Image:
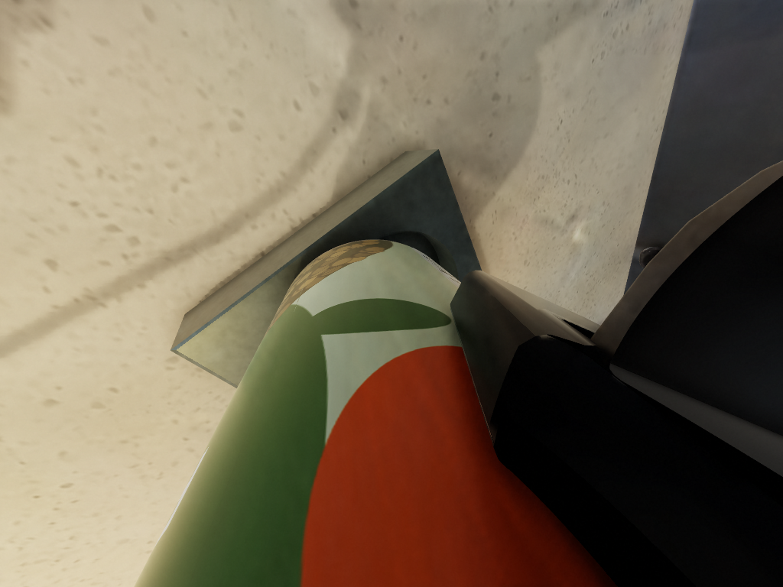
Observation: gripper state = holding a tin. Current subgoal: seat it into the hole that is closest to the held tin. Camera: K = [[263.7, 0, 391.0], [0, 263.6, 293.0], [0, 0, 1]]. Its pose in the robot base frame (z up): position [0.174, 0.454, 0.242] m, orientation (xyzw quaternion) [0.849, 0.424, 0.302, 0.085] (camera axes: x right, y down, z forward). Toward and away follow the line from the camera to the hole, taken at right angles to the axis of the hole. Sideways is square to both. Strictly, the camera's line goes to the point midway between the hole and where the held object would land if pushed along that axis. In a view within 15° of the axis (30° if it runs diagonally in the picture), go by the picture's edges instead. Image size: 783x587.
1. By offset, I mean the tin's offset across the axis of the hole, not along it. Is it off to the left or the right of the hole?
left

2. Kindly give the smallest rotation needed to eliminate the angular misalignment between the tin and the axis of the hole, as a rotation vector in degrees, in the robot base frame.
[-11, 12, 0]

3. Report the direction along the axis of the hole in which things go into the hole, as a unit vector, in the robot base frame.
[0.00, 0.00, -1.00]

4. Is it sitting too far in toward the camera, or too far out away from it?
Too far in toward the camera

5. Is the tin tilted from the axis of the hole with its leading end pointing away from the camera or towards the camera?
away

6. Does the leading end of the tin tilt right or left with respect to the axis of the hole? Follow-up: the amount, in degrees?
right, 10.4 deg

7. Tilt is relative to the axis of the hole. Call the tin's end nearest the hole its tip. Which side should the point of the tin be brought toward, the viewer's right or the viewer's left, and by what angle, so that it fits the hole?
The viewer's left, 10.4°
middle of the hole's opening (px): (399,305)
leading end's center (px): (373,325)
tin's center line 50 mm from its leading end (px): (394,419)
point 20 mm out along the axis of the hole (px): (419,324)
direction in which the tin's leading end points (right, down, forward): [-0.17, -0.37, 0.91]
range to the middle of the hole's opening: 13.5 cm
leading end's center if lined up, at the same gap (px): (414,319)
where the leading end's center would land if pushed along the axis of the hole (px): (361,309)
